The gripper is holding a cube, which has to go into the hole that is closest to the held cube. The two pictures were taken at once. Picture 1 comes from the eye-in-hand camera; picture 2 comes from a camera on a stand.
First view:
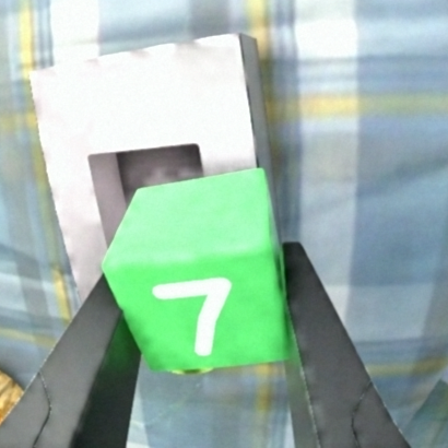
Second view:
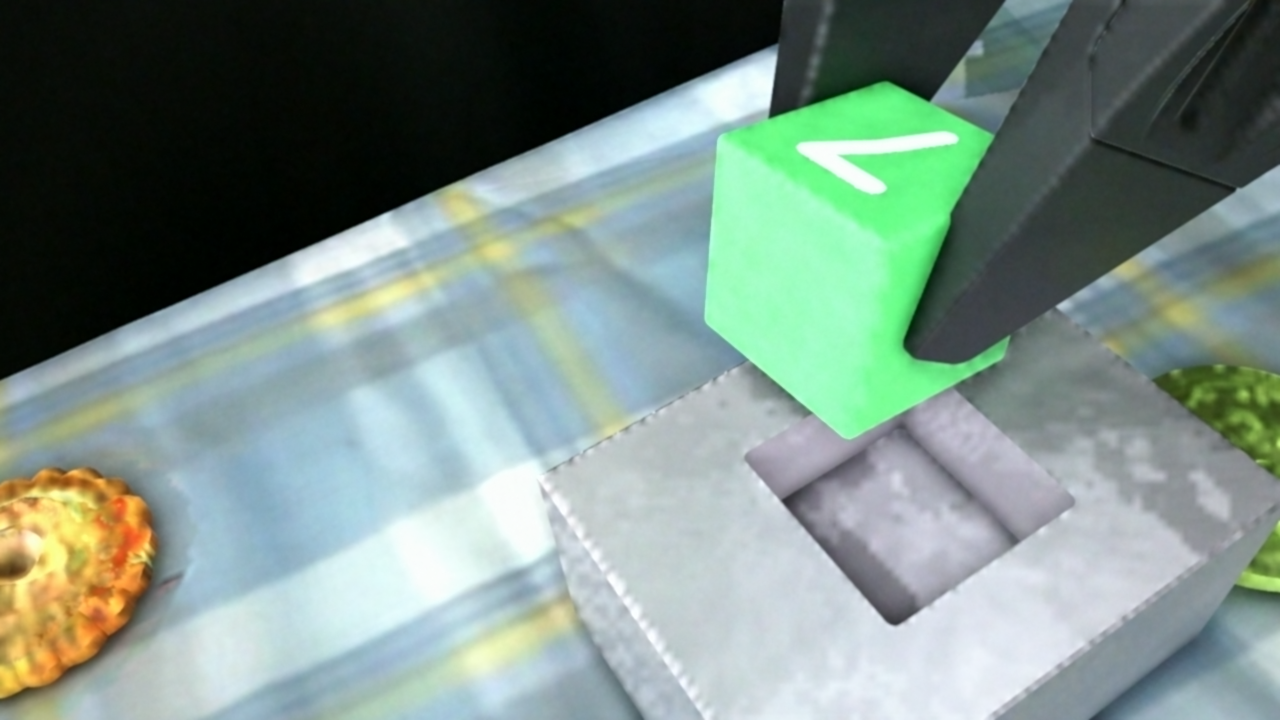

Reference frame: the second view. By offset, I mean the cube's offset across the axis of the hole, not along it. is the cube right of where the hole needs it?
no
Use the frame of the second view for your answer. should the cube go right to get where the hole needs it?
yes
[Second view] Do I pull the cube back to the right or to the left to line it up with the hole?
right
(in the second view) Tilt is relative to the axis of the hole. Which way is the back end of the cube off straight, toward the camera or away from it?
Away from the camera, by 11°.
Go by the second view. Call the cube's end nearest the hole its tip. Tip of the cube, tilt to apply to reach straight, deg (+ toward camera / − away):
-11°
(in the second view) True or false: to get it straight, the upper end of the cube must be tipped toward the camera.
True
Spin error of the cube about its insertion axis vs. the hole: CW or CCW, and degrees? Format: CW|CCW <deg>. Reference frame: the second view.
CCW 3
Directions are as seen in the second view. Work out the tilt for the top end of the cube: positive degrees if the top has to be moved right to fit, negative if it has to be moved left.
-3°
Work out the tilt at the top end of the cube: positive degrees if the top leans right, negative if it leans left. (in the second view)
+3°
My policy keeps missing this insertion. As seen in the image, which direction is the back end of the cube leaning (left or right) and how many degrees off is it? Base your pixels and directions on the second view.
Right, 3 degrees
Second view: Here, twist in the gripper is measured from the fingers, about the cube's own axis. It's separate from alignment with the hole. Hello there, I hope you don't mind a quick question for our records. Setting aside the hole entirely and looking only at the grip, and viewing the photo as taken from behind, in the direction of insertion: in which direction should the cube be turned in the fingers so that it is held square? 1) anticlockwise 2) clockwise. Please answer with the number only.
2
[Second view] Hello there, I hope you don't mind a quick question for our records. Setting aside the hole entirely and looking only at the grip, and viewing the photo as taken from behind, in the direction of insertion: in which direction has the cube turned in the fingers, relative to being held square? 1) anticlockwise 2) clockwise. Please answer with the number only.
1
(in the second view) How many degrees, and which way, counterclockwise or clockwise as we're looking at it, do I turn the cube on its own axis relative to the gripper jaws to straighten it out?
11 degrees clockwise
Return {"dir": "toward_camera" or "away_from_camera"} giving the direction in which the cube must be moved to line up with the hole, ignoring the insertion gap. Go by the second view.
{"dir": "toward_camera"}
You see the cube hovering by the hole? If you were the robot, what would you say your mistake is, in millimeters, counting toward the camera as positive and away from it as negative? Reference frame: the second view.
-15.9 mm
